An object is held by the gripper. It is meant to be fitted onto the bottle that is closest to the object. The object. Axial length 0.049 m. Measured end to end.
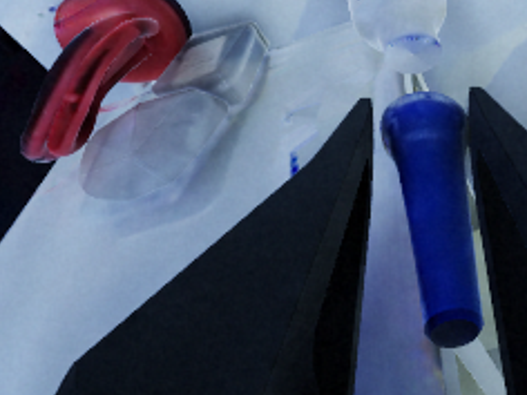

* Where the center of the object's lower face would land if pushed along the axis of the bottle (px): (412, 59)
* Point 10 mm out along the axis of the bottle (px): (417, 76)
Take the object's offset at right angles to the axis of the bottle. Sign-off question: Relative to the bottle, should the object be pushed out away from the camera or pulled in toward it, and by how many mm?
In toward the camera, 2 mm
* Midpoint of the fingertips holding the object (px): (420, 110)
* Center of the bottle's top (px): (413, 54)
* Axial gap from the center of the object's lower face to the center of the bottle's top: 25 mm
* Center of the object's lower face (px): (423, 122)
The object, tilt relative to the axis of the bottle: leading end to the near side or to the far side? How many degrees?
Far side, 7 degrees
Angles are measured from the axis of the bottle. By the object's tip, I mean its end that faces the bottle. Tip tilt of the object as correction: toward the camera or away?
As correction, the tip should be tilted 7° toward the camera.
